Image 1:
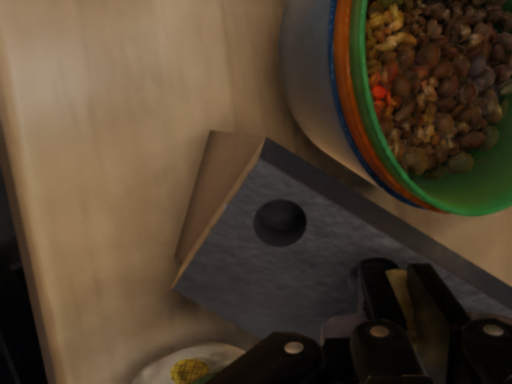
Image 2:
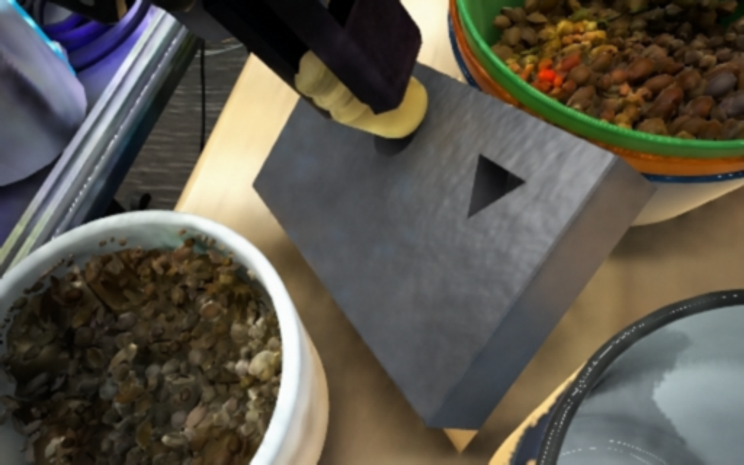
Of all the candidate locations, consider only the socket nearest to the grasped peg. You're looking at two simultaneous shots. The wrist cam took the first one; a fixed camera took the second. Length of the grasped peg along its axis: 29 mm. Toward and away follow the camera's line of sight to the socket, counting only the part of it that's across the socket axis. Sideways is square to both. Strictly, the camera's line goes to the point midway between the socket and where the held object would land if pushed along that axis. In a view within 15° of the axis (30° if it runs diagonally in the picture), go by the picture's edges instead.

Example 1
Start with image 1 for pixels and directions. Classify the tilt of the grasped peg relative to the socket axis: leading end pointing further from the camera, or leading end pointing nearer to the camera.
nearer
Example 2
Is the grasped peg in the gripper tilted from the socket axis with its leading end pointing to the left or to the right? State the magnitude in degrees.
right, 1 degree
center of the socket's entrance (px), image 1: (374, 280)
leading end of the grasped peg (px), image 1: (393, 282)
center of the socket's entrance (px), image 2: (398, 123)
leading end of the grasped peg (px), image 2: (408, 110)
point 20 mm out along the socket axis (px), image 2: (335, 86)
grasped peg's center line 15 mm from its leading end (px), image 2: (359, 91)
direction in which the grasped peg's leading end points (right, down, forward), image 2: [0.73, 0.13, 0.67]
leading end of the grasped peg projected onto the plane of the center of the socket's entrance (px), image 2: (415, 115)
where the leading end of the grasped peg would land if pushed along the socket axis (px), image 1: (392, 278)
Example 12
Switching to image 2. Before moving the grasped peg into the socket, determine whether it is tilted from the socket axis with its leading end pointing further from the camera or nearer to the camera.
further
